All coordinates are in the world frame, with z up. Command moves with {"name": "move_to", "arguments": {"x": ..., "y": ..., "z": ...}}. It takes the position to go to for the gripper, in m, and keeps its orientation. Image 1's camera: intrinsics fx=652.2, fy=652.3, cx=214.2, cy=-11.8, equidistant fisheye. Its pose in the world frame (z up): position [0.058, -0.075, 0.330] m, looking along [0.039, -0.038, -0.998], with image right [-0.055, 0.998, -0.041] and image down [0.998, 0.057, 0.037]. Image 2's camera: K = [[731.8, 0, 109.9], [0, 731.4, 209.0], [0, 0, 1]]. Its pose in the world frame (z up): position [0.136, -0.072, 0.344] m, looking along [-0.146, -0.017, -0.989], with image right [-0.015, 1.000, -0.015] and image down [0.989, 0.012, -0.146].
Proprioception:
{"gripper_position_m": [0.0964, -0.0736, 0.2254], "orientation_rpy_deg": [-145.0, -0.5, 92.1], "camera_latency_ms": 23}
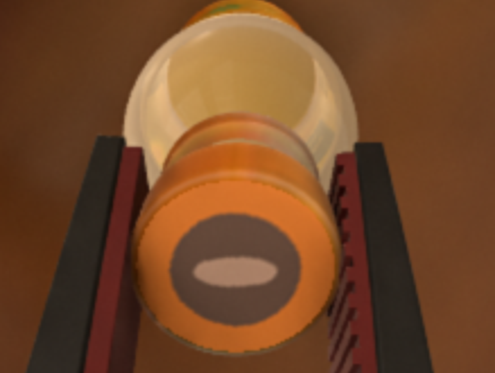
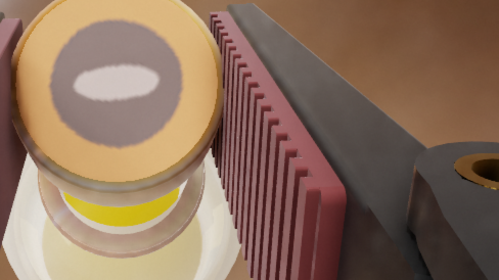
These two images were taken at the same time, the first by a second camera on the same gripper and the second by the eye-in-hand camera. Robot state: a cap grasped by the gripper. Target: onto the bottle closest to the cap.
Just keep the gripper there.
{"name": "move_to", "arguments": {"x": 0.0964, "y": -0.0736, "z": 0.2254}}

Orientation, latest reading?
[-145.0, -0.5, 92.1]
